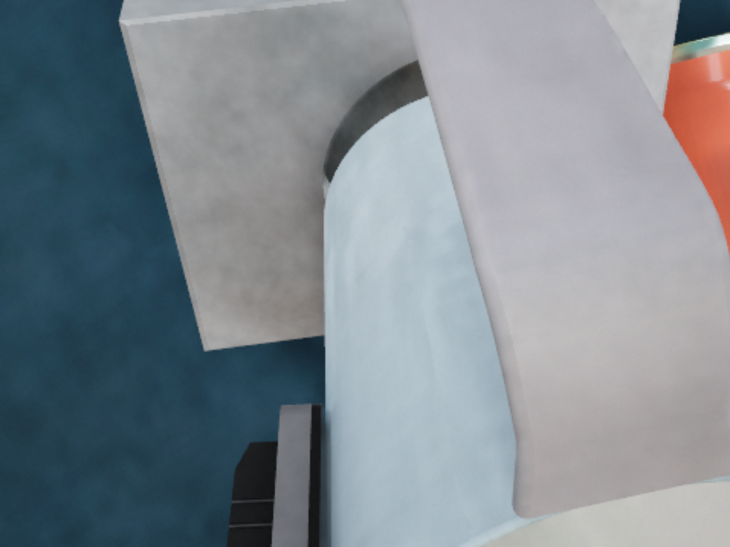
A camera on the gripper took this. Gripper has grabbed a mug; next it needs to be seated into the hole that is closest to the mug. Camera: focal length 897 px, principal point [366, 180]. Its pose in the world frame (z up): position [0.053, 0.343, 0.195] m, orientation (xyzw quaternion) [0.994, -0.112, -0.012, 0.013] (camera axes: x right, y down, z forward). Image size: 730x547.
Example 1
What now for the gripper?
Shift the mug 3 mm right and 1 mm closer to the camera. Then guide it straight in.
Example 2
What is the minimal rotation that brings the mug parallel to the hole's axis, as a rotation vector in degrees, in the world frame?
[1, -1, -1]
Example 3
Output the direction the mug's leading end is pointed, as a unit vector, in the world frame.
[-0.02, 0.57, -0.82]
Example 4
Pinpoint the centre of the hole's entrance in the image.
[463, 173]
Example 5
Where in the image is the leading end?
[461, 204]
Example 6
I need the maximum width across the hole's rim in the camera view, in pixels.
284 px
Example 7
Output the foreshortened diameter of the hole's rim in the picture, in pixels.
223 px
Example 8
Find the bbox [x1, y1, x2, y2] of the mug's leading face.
[325, 84, 593, 305]
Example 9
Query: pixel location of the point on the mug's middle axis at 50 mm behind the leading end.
[519, 367]
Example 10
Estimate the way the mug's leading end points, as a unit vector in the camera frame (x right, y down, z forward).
[-0.13, -0.57, 0.81]
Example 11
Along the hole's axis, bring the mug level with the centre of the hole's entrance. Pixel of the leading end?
[452, 179]
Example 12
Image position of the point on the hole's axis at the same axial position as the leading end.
[472, 198]
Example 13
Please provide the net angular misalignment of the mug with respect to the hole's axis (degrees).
2°
